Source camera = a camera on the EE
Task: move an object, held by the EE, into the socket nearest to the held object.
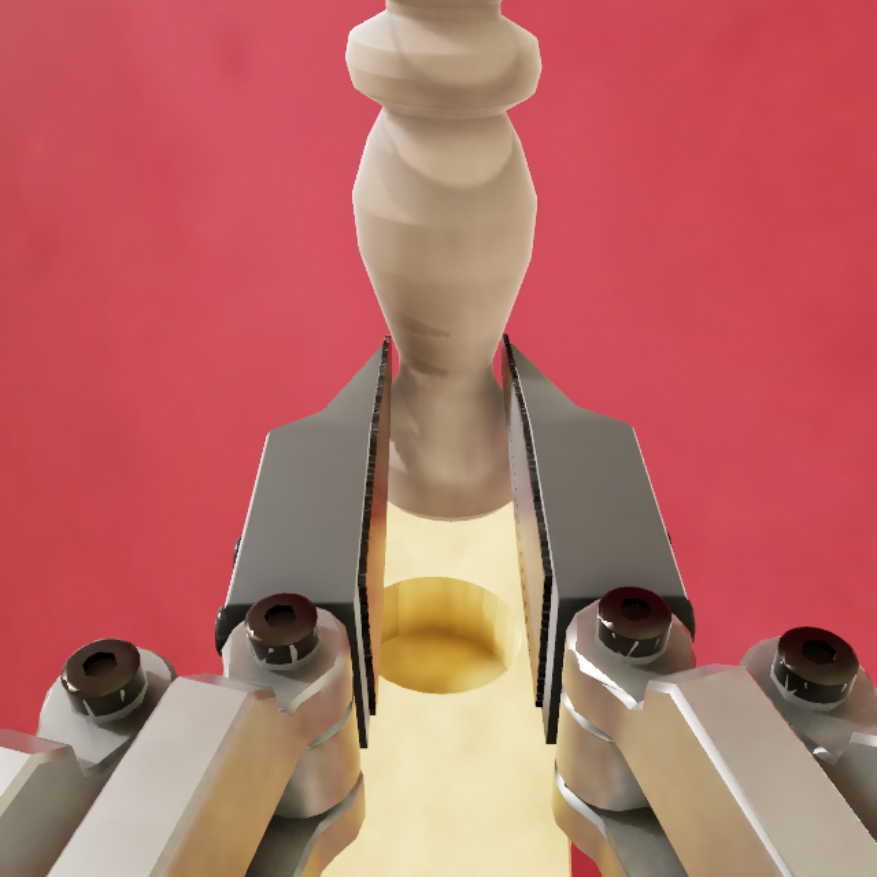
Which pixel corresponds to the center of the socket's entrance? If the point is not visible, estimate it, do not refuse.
(437, 631)

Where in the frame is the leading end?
(446, 483)

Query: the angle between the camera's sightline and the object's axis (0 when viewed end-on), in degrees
53

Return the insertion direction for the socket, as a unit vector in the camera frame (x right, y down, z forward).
[-0.04, 0.80, 0.60]

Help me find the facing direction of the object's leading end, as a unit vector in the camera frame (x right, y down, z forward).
[-0.03, 0.82, 0.57]

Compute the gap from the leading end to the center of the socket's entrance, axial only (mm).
22.4

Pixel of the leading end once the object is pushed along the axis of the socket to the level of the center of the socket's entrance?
(440, 588)

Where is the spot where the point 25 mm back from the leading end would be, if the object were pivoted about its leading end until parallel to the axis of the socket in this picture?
(454, 338)

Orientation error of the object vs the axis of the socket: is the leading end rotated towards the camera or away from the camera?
towards

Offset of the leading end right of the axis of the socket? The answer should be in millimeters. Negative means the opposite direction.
0.2

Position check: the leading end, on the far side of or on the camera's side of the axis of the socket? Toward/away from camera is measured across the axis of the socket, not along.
far side

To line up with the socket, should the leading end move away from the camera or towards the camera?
towards
